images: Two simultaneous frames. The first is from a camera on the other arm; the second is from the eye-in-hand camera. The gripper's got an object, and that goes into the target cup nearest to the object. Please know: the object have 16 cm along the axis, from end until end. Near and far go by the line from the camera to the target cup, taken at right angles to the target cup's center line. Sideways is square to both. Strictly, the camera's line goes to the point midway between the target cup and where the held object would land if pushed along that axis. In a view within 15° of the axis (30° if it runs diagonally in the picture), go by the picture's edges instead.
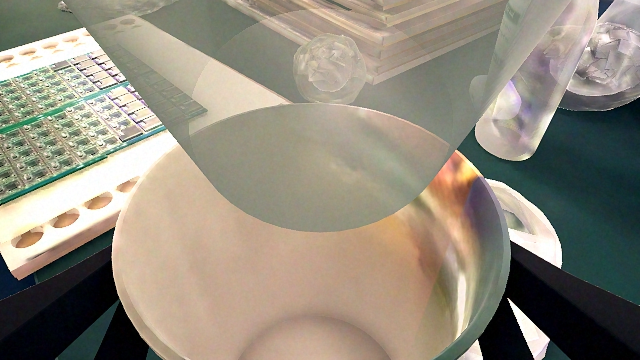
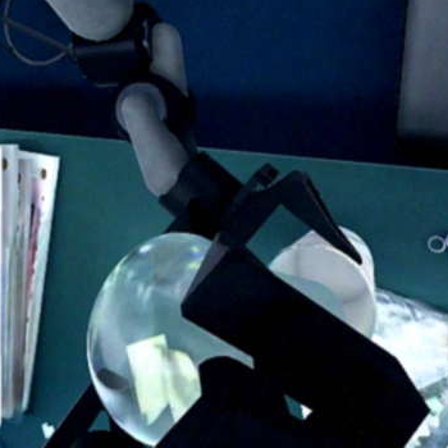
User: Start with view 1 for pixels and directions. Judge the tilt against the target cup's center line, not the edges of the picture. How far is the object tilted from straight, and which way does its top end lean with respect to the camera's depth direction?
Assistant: 23 degrees, top end toward the camera
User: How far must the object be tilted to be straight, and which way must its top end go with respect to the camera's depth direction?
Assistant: 23 degrees, top end away from the camera
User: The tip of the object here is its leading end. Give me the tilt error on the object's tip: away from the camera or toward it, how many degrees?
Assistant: Away from the camera, 23°
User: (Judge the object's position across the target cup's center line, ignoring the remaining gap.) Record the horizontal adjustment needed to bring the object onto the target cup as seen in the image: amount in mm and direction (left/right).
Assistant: 1.8 mm left
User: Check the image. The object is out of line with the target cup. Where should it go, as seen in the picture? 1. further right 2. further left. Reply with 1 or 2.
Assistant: 2
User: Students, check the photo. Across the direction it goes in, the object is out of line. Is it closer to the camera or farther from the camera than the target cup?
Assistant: Farther
